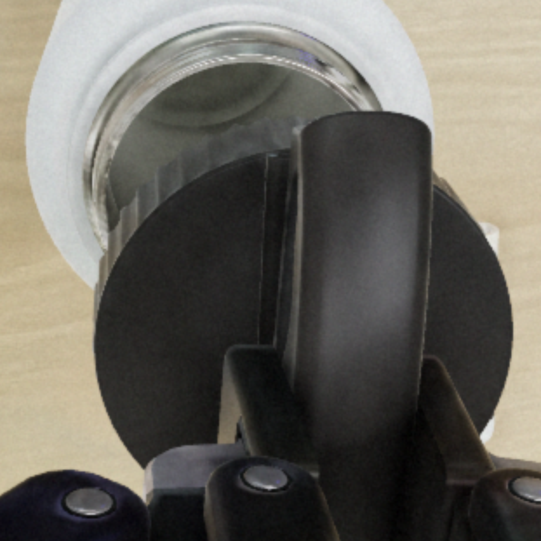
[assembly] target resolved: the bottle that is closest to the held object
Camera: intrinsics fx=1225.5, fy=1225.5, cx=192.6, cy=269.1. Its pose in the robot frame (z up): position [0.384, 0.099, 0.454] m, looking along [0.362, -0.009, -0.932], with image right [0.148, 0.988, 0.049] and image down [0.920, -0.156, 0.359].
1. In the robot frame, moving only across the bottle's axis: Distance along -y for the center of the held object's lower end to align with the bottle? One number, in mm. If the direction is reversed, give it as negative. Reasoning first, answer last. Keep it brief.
Move right ≈ -2.4 mm, along [-0.15, 0.99, 0.00]
Move to the far side ≈ -12.3 mm, along [0.99, 0.15, 0.00]
y: -2.4 × 0.99 + -12.3 × 0.15 = -4.2 mm
Answer: 4.2

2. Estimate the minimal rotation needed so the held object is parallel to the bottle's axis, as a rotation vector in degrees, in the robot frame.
[0, 1, 0]

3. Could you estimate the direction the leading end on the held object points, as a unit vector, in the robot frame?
[0.02, 0.01, -1.00]

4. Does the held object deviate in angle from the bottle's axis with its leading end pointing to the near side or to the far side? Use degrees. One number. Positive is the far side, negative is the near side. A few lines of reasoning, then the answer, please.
Leading end at (290, 305)
50 mm back along its center line: (331, 437)
If it were straight, that would be at (335, 444)
The difference has a component of 8.2 px to the near side
At about 6.33 px/mm, that's 8.2 / 6.33 = 1.3 mm
Its back end leans asin(1.3 / 50) = 1° that way, so its leading end points to the far side
Answer: 1

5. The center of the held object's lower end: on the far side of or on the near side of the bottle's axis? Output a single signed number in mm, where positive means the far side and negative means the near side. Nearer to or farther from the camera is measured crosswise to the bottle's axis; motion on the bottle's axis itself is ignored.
12.3

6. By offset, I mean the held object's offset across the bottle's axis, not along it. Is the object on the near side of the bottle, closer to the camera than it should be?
No

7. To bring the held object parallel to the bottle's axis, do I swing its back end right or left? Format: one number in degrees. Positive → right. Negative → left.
0

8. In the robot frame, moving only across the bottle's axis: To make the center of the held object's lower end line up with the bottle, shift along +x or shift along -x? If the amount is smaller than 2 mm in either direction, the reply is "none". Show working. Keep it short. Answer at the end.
Move right ≈ -2.4 mm, along [-0.15, 0.99, 0.00]
Move to the far side ≈ -12.3 mm, along [0.99, 0.15, 0.00]
x: -2.4 × -0.15 + -12.3 × 0.99 = -11.8 mm
Answer: -x

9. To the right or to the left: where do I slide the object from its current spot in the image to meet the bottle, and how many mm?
To the left, 2.4 mm

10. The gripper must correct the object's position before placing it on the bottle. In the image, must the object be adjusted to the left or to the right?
To the left
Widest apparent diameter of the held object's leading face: 393 px
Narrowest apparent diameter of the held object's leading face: 360 px
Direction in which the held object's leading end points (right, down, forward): [-0.04, -0.34, 0.94]
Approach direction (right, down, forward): [-0.05, -0.36, 0.93]
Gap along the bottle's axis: 25.3 mm
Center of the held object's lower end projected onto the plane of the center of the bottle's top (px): (274, 255)
